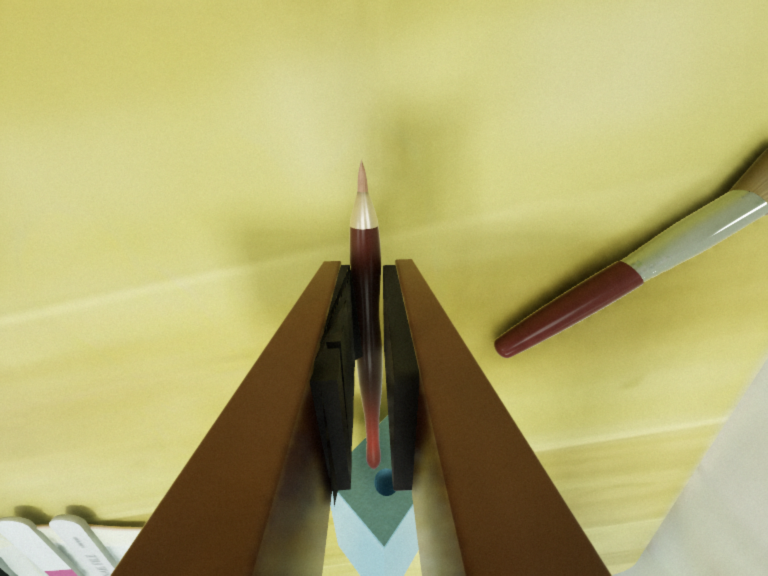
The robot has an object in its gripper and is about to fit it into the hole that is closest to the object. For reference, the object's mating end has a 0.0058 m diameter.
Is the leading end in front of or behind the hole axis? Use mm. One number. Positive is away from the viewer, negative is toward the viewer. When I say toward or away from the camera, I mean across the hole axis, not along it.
+3.8
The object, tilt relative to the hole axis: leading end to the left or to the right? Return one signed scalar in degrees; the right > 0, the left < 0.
0
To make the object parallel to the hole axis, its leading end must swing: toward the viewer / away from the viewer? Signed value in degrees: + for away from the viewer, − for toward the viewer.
-1
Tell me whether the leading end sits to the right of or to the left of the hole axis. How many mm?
4.8 mm left
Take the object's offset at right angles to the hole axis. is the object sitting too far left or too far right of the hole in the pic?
too far left
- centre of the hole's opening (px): [386, 481]
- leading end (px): [374, 468]
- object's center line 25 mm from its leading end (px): [372, 429]
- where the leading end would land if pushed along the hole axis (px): [374, 471]
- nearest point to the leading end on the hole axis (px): [386, 478]
